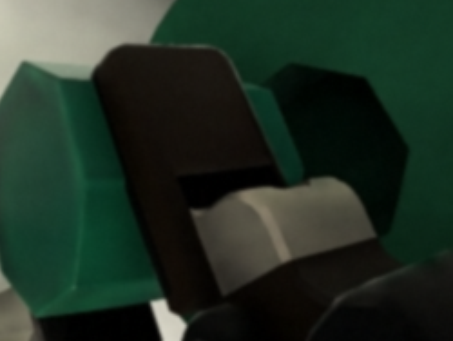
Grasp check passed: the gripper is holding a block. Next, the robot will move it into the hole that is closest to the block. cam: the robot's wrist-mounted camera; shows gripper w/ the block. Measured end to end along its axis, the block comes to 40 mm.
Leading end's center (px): x=227, y=179
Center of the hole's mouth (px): x=307, y=165
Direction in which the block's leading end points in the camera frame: [0.83, 0.10, 0.55]
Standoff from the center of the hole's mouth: 13 mm
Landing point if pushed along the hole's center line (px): x=262, y=172

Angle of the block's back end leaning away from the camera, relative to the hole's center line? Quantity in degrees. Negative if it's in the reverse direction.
17

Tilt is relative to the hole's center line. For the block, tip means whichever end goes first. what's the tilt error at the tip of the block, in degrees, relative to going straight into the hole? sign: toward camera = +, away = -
+17°

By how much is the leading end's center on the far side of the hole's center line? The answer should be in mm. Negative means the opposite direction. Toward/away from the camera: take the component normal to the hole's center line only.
10

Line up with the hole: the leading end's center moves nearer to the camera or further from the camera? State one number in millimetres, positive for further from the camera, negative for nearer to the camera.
-10

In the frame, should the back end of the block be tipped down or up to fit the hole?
down

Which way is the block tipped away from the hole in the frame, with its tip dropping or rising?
dropping
